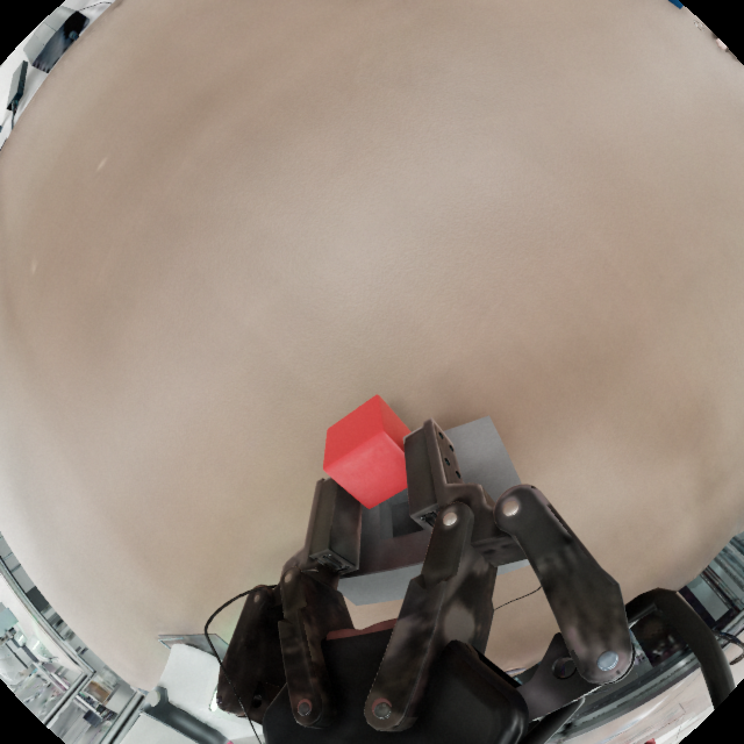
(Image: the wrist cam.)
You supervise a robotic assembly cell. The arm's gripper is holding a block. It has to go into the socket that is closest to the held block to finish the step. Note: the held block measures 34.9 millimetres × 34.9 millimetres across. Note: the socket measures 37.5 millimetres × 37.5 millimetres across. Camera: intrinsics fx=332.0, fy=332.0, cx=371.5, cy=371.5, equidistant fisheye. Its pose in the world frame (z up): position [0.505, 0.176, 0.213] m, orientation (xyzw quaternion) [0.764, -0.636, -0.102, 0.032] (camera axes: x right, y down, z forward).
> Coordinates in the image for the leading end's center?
(393, 471)
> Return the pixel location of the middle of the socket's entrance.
(414, 501)
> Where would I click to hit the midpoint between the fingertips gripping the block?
(381, 463)
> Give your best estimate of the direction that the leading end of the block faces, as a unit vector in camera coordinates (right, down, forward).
[0.61, 0.72, 0.34]
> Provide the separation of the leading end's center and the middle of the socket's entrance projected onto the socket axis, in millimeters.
10
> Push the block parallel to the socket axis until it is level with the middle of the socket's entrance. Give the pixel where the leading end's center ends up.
(399, 483)
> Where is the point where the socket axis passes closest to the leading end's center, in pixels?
(408, 490)
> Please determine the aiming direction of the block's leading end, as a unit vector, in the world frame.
[-0.66, -0.70, -0.28]
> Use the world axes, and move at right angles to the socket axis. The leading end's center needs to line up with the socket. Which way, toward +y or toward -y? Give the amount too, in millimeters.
8 mm -y
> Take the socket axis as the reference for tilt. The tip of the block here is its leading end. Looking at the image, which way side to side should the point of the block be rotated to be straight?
Left
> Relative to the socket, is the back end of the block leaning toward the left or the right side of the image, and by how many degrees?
Toward the left side, 15 degrees
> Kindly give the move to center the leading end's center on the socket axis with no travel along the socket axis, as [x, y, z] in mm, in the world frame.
[-0.9, -8.4, 14.4]
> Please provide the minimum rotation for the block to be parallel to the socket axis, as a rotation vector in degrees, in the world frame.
[6, 0, -15]
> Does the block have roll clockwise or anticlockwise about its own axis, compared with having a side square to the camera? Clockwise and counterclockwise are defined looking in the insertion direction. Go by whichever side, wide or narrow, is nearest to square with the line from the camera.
Clockwise
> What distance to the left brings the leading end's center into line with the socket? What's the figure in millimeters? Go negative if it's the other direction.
-3
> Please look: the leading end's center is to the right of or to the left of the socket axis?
Left
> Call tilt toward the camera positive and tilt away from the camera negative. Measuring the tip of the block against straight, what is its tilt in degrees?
+7°
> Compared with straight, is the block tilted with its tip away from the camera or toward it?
It's tilted with its tip toward the camera.
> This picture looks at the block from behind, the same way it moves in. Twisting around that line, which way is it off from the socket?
Counterclockwise.
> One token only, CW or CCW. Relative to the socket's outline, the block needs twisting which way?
CW
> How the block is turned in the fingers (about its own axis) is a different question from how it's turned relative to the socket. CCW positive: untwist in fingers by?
-6°
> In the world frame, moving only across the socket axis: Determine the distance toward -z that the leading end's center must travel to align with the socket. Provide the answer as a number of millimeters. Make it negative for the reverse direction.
-14
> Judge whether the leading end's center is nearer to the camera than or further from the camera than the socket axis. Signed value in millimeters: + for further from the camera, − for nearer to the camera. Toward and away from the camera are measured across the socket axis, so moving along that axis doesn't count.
16
